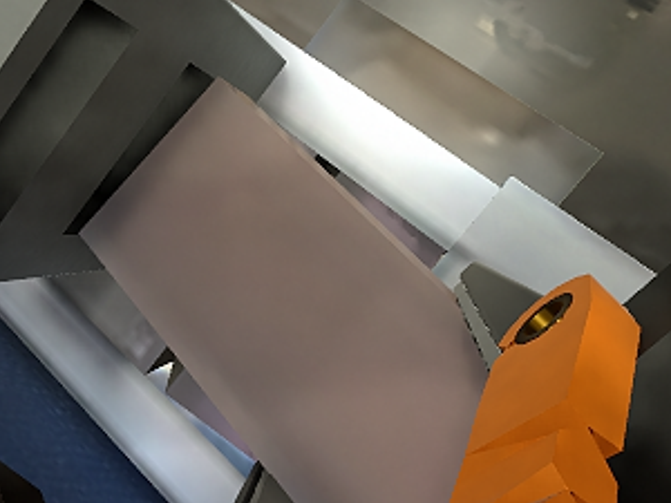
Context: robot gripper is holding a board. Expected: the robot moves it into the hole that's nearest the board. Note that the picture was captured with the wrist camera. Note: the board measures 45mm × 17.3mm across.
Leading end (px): x=164, y=162
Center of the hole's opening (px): x=142, y=155
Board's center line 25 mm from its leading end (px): x=239, y=244
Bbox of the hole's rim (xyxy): [62, 62, 217, 234]
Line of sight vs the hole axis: 67°
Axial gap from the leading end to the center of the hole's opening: 5 mm
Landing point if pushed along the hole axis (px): x=148, y=148
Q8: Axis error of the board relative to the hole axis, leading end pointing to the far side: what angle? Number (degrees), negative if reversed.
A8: 2
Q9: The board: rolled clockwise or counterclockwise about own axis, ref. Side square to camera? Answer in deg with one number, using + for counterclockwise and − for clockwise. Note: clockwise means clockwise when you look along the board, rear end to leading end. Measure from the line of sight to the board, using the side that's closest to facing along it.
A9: 14
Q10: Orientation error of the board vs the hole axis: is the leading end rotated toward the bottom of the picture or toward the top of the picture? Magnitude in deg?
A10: 6° up
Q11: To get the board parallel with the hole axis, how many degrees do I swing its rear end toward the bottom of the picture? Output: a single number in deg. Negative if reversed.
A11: -6
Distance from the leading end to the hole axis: 2 mm
